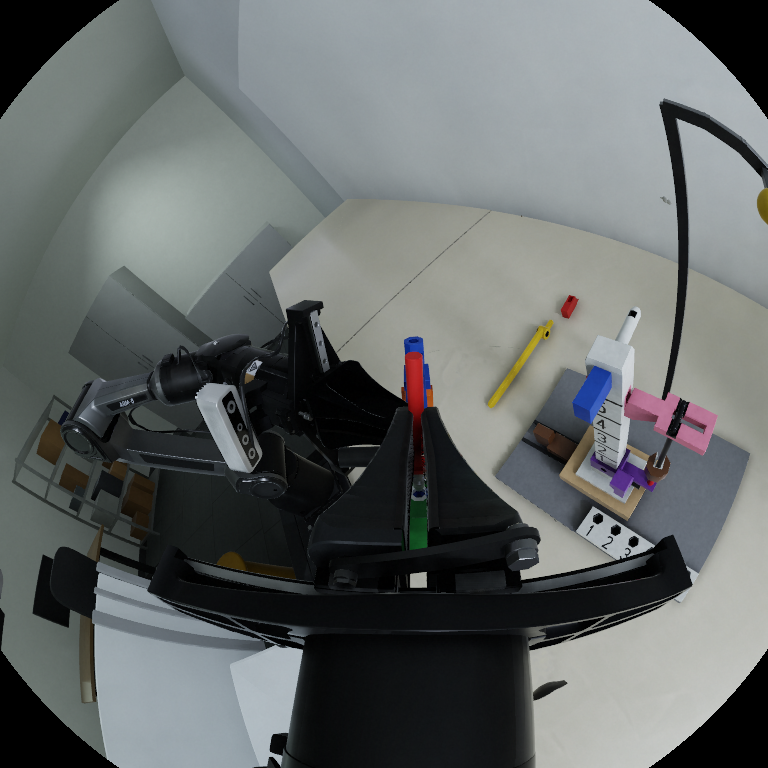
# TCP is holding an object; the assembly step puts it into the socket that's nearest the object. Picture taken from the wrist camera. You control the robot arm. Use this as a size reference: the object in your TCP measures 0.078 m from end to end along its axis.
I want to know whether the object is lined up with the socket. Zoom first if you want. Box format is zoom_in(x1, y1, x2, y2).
zoom_in(370, 440, 470, 540)
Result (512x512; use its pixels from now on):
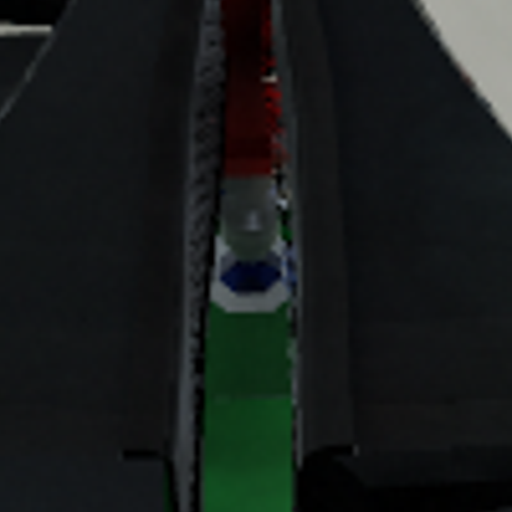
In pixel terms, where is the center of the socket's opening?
[250, 269]
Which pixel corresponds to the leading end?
[251, 251]
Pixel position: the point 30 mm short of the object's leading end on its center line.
[244, 47]
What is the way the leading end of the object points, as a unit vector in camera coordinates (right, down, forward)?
[0.09, 0.82, 0.56]
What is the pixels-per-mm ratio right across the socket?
9.7
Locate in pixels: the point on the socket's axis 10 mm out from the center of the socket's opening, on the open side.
[246, 211]
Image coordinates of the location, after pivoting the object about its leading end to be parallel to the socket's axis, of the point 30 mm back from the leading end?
[239, 50]
